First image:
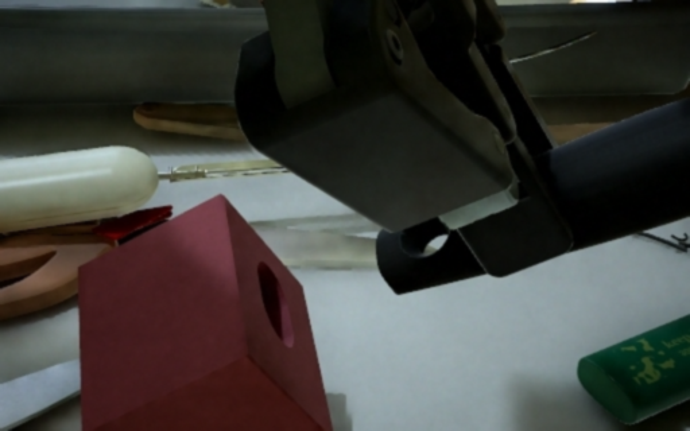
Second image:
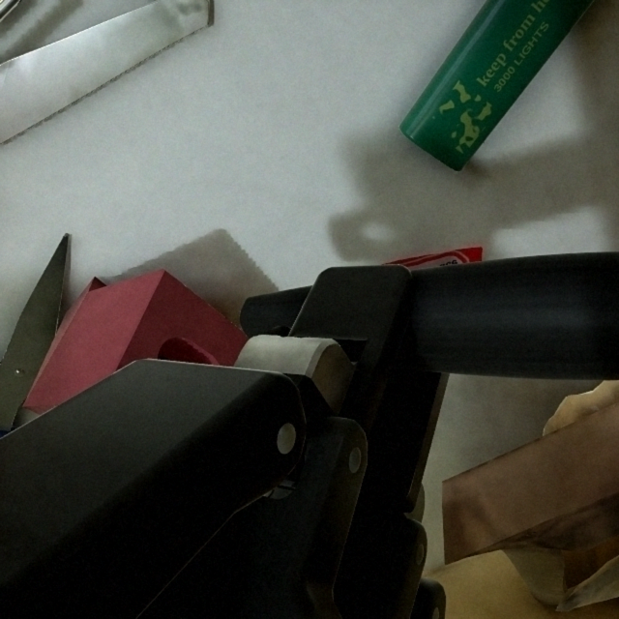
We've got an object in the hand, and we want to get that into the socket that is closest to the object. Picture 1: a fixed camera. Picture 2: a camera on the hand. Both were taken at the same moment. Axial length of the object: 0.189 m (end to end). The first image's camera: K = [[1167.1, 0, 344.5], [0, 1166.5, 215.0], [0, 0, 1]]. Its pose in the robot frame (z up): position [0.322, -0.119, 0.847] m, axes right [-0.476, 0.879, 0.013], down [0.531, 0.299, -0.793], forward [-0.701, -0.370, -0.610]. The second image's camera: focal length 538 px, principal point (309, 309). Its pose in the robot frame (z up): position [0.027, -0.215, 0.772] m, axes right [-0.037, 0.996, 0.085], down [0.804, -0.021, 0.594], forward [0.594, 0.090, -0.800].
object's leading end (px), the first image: (383, 263)
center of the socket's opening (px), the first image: (275, 303)
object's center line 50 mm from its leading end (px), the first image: (571, 196)
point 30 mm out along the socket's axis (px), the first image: (381, 251)
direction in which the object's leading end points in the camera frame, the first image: [-0.89, 0.33, 0.33]
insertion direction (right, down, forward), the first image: [-0.88, 0.44, 0.20]
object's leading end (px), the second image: (256, 325)
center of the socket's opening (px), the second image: (192, 370)
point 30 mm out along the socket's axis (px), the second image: (264, 362)
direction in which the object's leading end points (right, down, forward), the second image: [-0.85, 0.03, 0.53]
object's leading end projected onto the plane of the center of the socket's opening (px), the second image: (191, 336)
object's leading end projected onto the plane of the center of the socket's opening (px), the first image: (290, 308)
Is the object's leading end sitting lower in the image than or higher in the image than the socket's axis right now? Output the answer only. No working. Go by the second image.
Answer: higher
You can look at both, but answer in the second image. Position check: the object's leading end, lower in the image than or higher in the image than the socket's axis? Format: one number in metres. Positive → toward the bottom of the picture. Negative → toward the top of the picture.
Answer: -0.0102
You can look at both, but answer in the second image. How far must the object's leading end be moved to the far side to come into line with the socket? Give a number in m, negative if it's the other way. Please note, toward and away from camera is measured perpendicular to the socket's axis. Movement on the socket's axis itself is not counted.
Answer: -0.0015
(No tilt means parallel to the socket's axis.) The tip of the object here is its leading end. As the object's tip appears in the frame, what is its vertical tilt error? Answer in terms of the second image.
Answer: Tip tilted up
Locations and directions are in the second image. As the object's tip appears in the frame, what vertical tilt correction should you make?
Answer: Tip tilted down
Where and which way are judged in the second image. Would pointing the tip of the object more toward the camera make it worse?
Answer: Yes
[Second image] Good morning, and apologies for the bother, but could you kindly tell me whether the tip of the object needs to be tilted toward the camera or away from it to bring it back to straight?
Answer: Away
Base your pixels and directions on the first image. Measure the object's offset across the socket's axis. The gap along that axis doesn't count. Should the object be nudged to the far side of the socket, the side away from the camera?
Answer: No
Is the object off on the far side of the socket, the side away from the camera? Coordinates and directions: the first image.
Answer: Yes
